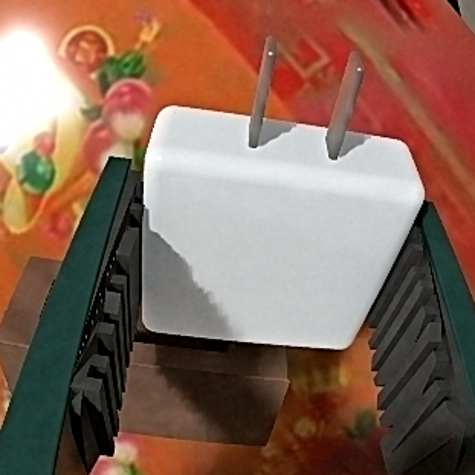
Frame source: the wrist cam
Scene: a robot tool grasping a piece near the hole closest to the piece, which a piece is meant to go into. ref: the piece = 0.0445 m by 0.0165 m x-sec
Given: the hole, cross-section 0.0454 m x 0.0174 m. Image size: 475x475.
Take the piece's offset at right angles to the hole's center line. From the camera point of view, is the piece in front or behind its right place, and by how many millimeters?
In front, 4.7 mm
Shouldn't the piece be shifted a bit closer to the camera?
No
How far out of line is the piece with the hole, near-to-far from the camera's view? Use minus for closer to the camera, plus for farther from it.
-4.7 mm
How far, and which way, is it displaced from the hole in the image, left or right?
24.3 mm right
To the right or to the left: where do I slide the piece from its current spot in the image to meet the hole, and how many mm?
To the left, 24.3 mm
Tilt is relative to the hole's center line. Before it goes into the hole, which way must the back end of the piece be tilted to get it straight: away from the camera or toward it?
The back end must be tilted 5° away from the camera.
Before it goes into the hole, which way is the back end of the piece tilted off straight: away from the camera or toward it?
The back end is tilted 5° toward the camera.
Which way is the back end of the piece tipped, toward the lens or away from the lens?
Toward the lens
